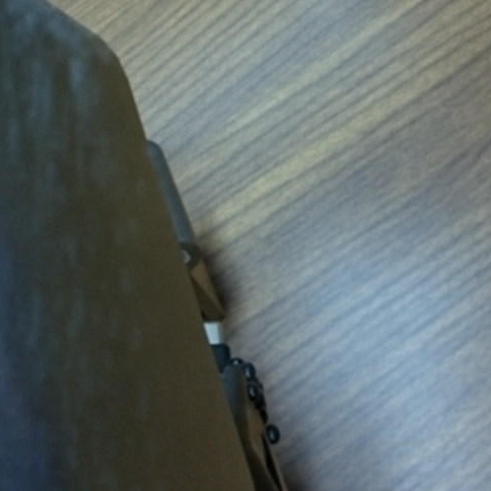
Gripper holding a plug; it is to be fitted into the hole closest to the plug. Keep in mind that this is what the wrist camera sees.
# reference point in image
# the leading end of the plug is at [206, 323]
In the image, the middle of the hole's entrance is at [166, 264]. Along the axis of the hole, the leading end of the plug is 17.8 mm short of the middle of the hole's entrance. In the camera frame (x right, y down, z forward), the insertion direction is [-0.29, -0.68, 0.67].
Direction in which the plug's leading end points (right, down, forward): [-0.02, -0.58, 0.82]
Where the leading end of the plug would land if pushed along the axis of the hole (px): [186, 267]
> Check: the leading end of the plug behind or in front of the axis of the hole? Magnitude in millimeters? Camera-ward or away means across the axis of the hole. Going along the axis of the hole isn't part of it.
5.4 mm behind
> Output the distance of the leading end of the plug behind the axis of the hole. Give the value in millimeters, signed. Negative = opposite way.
5.4
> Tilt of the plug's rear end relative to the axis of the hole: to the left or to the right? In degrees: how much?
14 deg left
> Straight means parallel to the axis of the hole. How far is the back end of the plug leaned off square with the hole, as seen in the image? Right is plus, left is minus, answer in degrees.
-14°
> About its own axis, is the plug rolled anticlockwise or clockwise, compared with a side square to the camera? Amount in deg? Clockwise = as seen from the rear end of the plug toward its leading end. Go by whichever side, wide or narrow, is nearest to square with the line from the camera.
2 deg clockwise
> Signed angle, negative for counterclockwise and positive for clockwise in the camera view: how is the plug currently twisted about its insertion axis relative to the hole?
21°
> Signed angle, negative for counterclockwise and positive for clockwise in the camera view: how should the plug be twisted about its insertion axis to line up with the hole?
-21°
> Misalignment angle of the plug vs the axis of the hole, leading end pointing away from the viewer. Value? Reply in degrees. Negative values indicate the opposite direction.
13
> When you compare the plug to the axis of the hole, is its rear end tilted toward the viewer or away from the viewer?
Toward
